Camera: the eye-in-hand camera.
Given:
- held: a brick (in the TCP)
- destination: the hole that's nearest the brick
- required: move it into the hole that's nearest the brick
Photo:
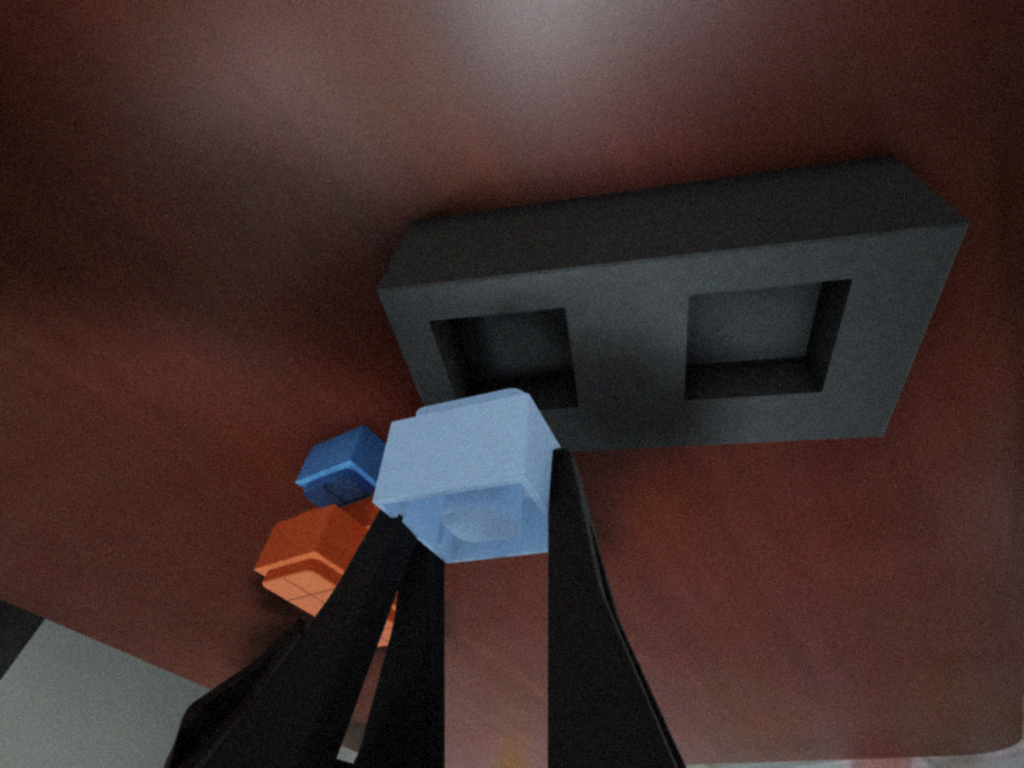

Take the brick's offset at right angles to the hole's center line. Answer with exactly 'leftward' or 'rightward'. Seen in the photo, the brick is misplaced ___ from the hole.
leftward
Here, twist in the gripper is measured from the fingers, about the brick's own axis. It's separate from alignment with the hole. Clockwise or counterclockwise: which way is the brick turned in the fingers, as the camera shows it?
counterclockwise
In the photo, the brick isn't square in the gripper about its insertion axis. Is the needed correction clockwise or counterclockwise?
Clockwise
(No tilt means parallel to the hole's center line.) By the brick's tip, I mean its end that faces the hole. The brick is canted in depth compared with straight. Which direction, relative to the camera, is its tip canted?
Toward the camera
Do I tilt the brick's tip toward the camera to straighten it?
No.
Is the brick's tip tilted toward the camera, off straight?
Yes.
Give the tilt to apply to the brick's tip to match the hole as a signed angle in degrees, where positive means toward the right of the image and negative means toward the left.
+3°
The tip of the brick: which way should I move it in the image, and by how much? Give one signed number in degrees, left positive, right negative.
-3°
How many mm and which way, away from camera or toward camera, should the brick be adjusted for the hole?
0.8 mm away from the camera.
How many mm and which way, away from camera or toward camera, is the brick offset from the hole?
0.8 mm toward the camera.
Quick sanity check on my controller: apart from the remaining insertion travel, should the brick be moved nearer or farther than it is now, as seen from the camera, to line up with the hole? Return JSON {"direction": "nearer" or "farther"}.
{"direction": "farther"}
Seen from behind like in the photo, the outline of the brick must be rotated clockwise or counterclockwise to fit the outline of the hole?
clockwise
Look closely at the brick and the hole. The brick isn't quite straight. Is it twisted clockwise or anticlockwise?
anticlockwise
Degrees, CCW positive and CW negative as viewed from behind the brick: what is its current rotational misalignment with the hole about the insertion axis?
11°
